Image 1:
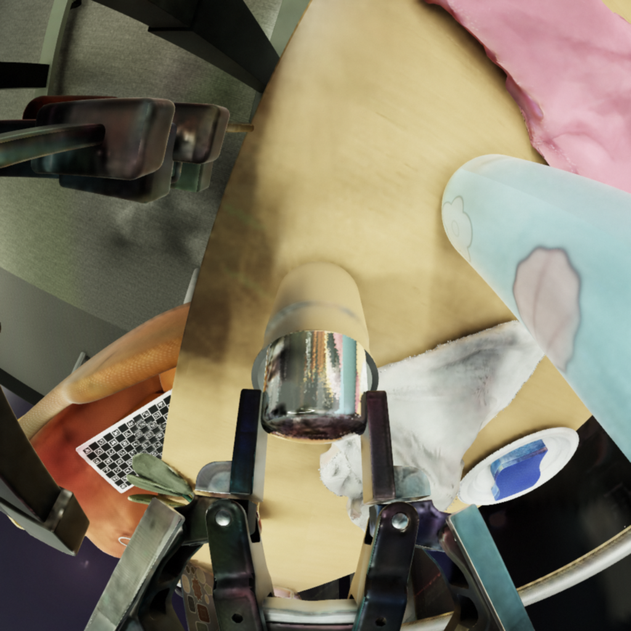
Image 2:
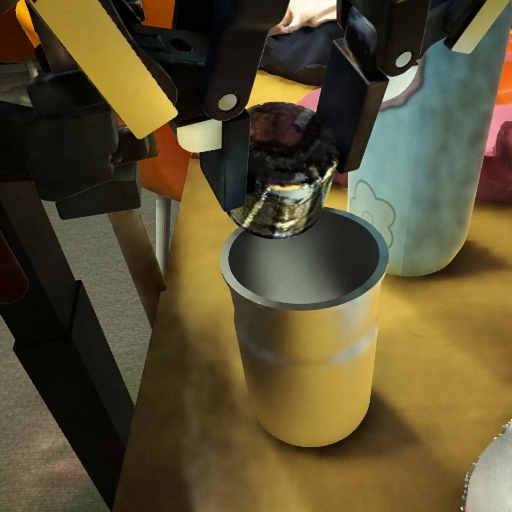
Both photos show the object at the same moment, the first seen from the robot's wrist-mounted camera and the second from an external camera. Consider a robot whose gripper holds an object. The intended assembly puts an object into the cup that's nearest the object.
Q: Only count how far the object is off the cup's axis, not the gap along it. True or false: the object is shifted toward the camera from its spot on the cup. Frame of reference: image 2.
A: False
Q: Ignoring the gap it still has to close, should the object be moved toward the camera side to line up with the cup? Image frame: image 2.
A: Yes
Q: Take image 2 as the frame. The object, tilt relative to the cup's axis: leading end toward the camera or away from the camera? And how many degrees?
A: away, 20.3 degrees
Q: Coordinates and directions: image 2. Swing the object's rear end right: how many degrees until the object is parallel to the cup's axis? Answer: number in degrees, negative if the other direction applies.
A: -9.3
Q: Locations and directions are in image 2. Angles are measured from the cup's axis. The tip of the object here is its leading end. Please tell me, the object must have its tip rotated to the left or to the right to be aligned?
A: To the right.
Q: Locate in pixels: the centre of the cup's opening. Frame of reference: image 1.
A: (314, 383)
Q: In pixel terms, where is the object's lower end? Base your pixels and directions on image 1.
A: (316, 355)
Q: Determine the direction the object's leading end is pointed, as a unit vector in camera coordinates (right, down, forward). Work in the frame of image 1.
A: [0.03, -0.81, 0.59]
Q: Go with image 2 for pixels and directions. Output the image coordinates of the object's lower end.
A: (272, 197)
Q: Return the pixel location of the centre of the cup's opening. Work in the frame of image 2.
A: (302, 252)
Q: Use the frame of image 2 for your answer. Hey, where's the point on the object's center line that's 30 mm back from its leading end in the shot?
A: (282, 139)
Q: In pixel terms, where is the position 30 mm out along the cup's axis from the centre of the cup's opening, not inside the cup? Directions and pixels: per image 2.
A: (298, 176)
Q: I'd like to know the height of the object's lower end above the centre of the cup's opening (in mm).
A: 9 mm
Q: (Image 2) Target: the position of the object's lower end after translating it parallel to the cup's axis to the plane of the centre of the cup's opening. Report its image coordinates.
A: (274, 218)
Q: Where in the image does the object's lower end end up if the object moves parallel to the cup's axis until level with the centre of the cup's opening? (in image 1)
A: (316, 341)
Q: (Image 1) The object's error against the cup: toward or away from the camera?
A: Toward
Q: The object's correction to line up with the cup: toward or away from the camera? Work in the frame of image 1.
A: Away
